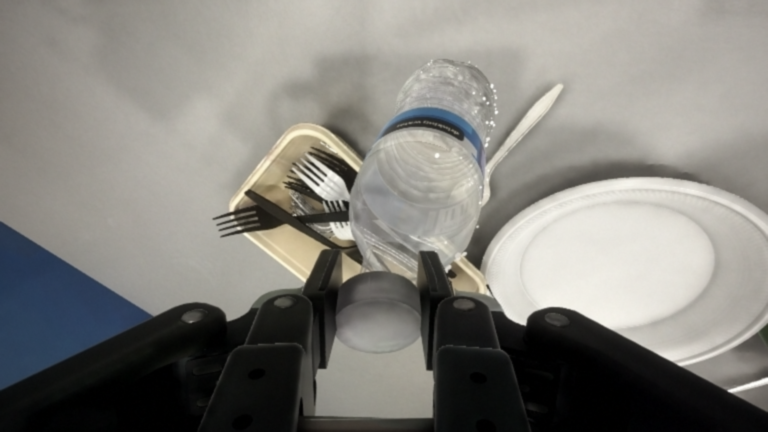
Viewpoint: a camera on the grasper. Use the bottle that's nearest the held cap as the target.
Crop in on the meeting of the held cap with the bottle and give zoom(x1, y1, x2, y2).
zoom(320, 230, 480, 390)
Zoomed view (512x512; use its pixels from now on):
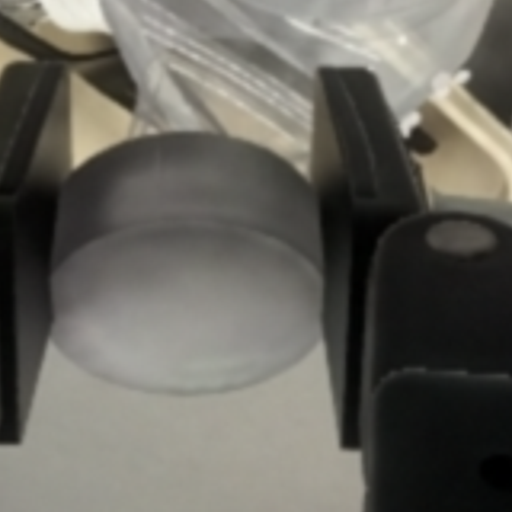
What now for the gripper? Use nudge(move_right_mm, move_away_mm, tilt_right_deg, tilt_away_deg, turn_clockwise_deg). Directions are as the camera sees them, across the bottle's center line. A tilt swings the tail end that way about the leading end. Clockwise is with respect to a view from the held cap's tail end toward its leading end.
nudge(1.5, 1.5, -15, 2, 0)
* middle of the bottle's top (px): [217, 170]
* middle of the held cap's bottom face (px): [186, 222]
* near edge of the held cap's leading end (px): [216, 127]
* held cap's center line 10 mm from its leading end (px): [186, 300]
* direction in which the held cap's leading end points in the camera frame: [-0.01, -0.62, 0.79]
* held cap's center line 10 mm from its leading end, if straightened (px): [161, 296]
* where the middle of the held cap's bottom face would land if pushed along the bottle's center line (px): [208, 157]
